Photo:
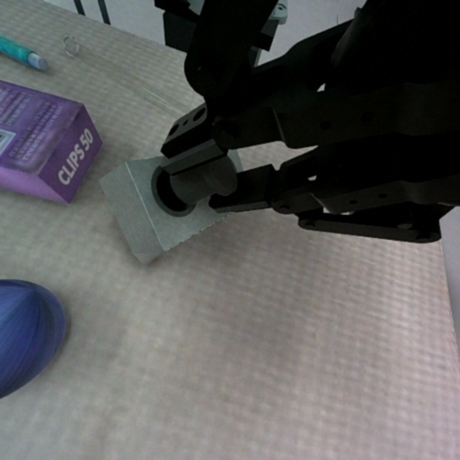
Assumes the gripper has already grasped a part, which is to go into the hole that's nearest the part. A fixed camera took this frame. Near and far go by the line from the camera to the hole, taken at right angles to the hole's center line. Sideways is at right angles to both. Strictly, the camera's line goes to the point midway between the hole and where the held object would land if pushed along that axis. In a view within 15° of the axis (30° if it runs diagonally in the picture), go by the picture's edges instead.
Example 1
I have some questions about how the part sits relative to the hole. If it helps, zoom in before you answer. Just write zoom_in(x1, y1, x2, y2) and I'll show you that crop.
zoom_in(140, 150, 240, 250)
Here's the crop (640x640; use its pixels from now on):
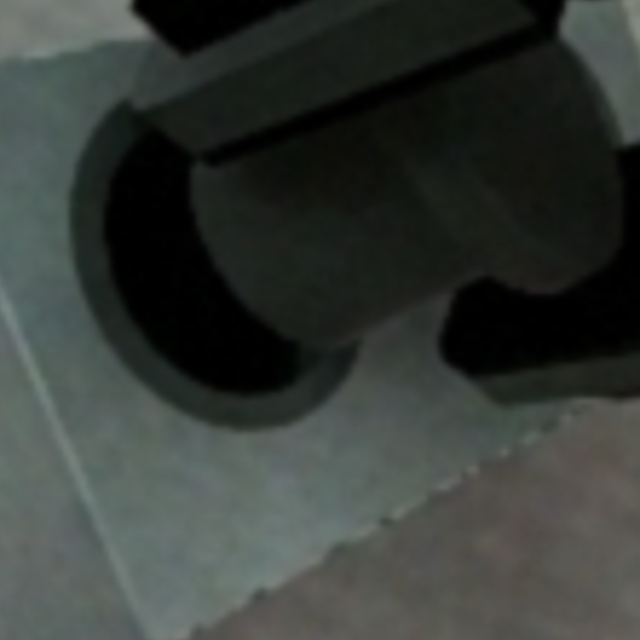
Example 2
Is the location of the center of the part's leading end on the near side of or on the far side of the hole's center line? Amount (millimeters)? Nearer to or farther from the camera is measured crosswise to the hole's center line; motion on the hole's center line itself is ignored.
0 mm
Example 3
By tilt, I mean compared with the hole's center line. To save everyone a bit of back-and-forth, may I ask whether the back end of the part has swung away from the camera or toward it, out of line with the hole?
Away
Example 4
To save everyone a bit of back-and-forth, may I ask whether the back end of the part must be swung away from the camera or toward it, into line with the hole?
Toward
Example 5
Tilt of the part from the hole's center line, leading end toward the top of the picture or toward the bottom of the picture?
down
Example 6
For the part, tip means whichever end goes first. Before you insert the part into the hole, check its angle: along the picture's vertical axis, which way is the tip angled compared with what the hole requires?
Down
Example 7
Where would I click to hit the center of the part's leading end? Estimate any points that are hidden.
[277, 244]
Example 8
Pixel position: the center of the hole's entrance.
[233, 256]
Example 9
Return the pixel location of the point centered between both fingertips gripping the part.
[412, 162]
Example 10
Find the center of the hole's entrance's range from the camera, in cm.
13.3 cm
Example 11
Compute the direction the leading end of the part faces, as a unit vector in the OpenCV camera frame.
[-0.81, 0.35, 0.47]
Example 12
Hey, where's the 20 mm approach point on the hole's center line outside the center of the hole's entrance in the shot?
[377, 203]
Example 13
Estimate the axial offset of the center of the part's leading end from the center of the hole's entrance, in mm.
6 mm
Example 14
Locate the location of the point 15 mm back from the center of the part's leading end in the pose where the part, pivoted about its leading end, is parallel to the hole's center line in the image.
[389, 203]
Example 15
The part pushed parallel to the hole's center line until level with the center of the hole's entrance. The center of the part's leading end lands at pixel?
[235, 259]
